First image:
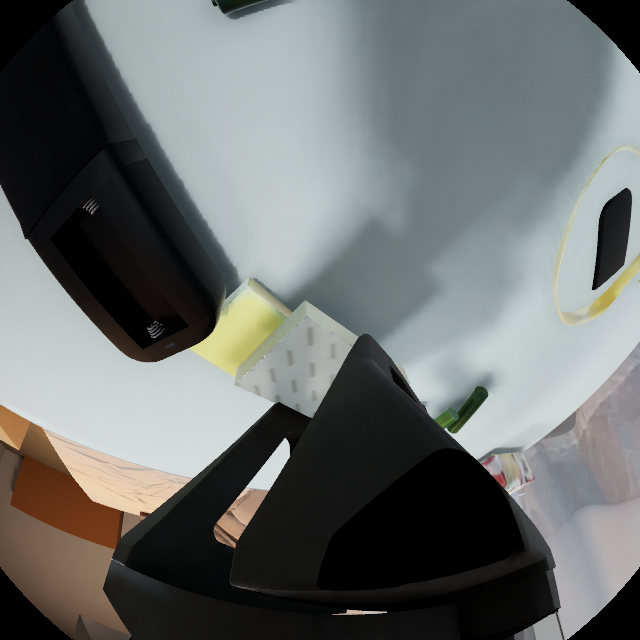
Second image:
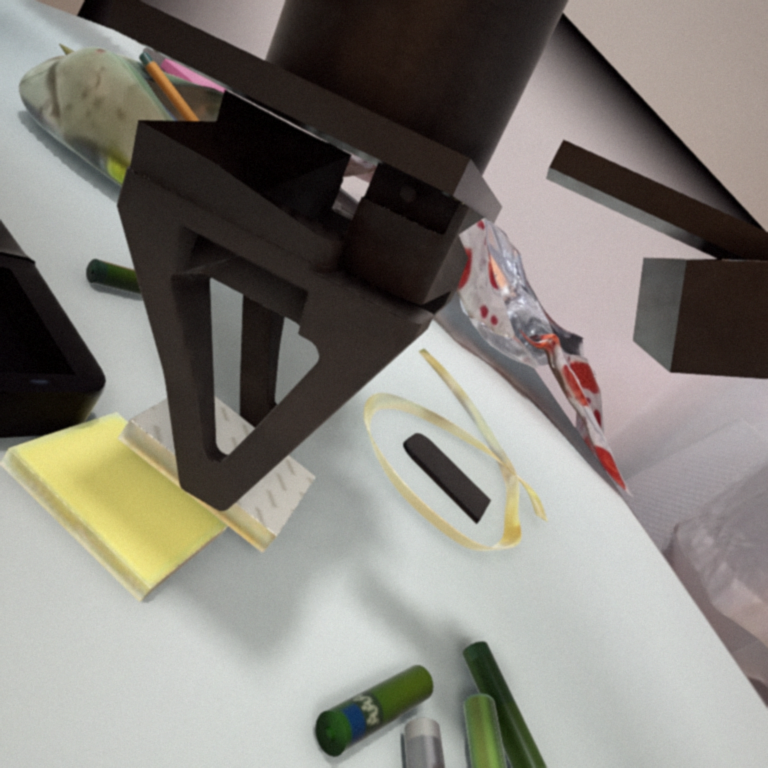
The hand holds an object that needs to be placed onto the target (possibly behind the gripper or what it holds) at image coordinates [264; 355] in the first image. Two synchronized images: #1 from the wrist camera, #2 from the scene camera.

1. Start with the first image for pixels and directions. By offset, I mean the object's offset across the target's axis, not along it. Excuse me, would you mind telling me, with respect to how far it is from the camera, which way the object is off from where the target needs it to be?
Too near the camera
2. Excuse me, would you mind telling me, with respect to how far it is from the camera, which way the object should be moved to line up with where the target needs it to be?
Farther from the camera
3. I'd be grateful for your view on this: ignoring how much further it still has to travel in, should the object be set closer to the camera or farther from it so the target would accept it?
farther
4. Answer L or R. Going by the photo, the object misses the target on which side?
R
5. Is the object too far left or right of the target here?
right
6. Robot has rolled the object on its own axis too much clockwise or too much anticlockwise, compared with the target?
anticlockwise
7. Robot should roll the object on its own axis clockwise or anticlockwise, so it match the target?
clockwise
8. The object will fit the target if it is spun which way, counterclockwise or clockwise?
clockwise
